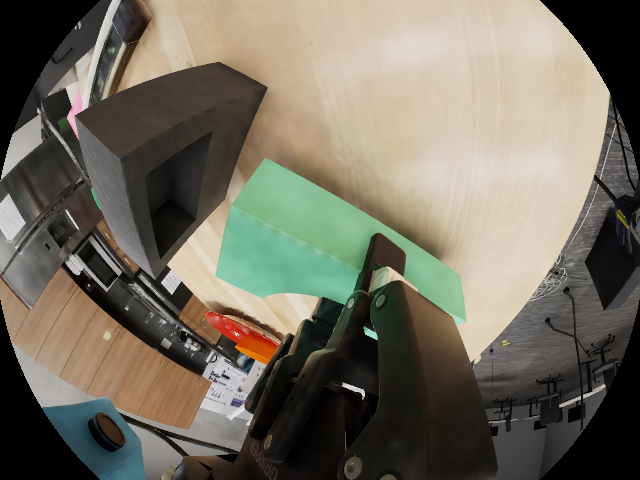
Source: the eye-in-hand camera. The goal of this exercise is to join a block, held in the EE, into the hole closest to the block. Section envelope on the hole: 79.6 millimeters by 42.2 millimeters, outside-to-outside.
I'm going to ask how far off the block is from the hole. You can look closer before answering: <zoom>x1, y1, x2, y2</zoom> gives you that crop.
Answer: <zoom>90, 30, 430, 370</zoom>
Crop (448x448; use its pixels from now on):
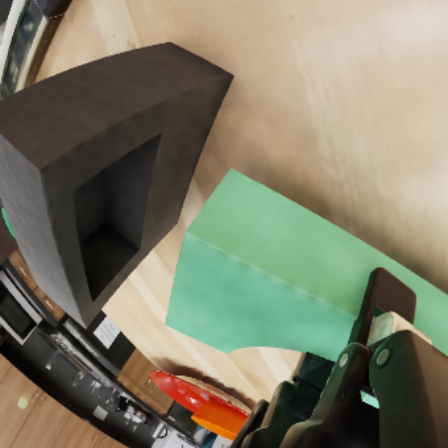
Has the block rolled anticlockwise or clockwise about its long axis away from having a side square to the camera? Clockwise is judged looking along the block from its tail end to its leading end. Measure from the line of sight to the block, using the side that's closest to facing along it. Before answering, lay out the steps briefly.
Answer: Across its leading end, its midline runs from [170, 291] to [206, 228]
Square to the camera, that would run from [171, 296] to [209, 218]
So it's rolled about 34° clockwise
Answer: Clockwise
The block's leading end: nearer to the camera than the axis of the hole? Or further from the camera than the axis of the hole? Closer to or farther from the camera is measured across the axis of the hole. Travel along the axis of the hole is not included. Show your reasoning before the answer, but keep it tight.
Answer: Leading end at [189, 256], hole at [116, 229]
Gap along the axis ≈ 33.1 mm
Pushed straight in, it lands at [131, 214]
Its miss has a component of 4.0 px further from the camera
Scale that way ≈ 0.87 px/mm
Offset = 4.0 / 0.87 = 4.6 mm
Answer: Further
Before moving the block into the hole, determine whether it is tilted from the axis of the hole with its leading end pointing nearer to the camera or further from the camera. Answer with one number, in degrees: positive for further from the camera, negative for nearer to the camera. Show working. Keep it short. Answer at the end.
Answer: If it were straight, the block would be seen about 81° from end-on
It's seen about 84° from end-on
Its tail end leans 84 - 81 = 3° further from the camera, so its leading end points nearer to the camera
Answer: -3
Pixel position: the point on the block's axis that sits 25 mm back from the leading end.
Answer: [241, 282]
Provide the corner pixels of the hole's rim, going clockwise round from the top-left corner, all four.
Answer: [72, 192], [162, 132], [140, 248], [92, 303]
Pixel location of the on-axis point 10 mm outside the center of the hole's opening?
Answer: [133, 242]
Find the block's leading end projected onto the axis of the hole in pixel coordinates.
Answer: [176, 273]
